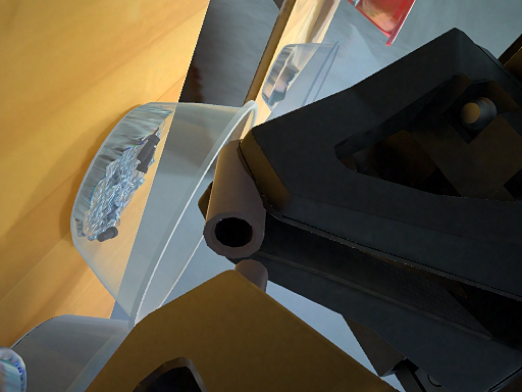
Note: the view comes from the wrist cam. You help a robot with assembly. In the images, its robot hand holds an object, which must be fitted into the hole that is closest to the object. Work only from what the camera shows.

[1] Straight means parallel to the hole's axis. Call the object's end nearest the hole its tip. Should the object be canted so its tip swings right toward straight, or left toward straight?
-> Left

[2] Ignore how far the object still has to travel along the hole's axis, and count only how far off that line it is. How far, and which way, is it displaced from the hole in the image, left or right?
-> 3.0 mm right

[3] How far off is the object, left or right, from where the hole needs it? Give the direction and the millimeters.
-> 3.0 mm right

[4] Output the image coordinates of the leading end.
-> (250, 273)

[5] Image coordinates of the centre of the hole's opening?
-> (233, 235)

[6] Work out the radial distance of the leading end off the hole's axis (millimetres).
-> 3.0 mm
